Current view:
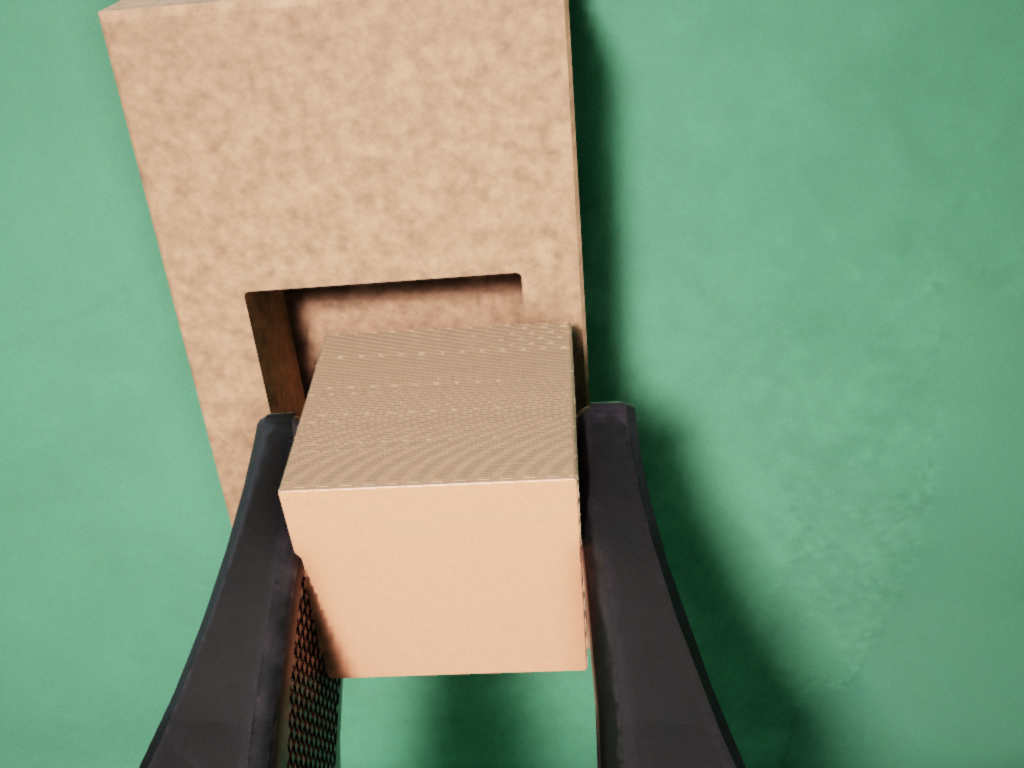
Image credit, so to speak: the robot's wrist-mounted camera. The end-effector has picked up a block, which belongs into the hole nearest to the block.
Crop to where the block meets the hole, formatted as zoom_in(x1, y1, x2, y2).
zoom_in(200, 70, 830, 700)
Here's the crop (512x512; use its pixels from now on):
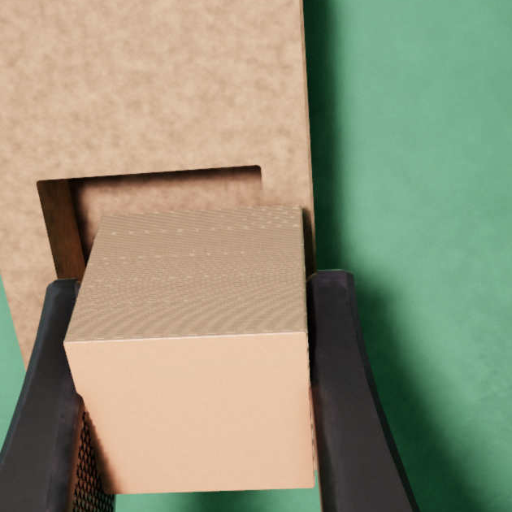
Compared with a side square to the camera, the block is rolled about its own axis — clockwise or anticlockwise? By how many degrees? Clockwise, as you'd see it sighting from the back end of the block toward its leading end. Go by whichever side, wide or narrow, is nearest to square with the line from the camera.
11° anticlockwise
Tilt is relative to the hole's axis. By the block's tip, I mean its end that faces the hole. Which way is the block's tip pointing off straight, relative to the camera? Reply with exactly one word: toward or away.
toward
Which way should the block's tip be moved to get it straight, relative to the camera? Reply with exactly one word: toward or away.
away
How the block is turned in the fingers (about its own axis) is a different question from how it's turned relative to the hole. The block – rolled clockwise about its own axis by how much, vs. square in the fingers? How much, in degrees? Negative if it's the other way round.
-1
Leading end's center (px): [210, 285]
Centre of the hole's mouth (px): [162, 267]
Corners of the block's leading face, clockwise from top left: [100, 213], [301, 203], [309, 349], [131, 357]
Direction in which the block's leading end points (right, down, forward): [0.02, -0.58, 0.81]
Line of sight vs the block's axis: 38°
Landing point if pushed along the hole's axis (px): [211, 275]
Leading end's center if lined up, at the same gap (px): [159, 277]
